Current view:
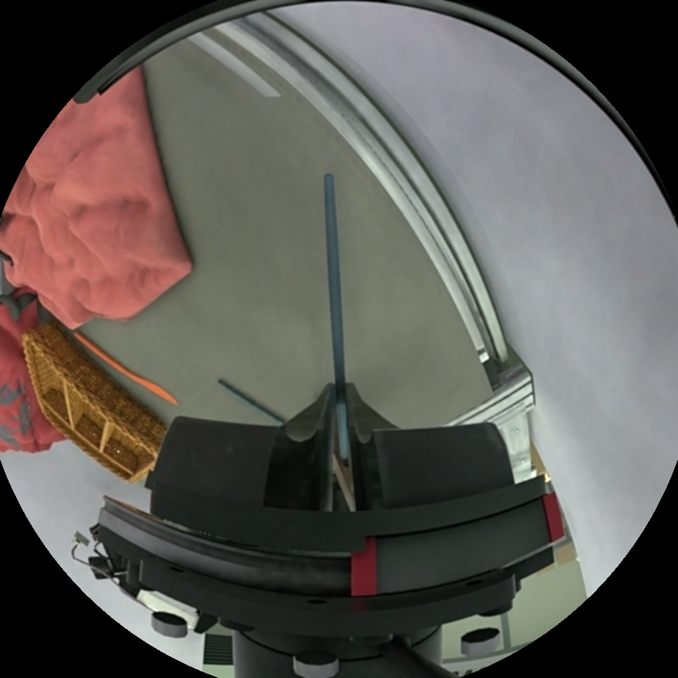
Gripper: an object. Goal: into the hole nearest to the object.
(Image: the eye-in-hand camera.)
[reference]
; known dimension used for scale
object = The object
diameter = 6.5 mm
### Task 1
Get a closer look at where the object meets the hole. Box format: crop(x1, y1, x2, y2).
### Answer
crop(290, 410, 390, 510)
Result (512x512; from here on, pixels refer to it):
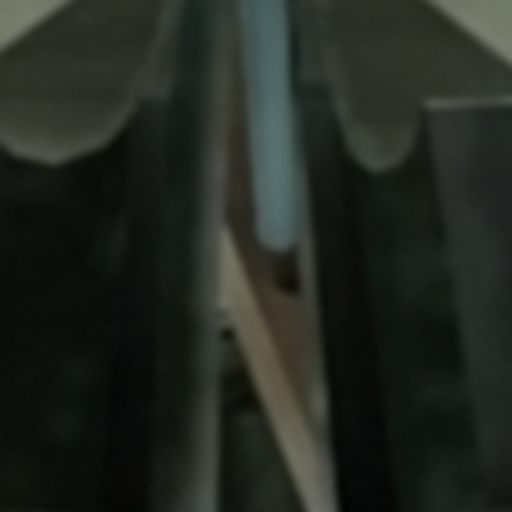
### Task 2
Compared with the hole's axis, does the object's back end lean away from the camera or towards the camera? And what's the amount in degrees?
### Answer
0°
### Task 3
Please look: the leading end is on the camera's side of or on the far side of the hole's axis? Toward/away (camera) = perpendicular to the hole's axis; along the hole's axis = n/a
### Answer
Far side
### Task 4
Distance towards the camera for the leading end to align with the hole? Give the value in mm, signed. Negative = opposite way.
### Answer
+6.1
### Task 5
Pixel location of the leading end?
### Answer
[279, 234]
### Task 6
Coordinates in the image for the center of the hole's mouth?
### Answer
[294, 273]
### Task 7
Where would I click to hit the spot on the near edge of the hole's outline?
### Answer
[295, 296]
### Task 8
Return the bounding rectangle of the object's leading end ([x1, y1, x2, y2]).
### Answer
[259, 217, 299, 251]
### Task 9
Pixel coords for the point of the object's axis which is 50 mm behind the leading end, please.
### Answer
[269, 62]
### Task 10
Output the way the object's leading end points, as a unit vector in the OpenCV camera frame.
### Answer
[0.04, 0.82, 0.58]
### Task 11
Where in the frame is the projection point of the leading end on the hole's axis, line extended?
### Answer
[294, 266]
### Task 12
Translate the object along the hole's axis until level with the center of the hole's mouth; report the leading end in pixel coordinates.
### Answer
[279, 242]
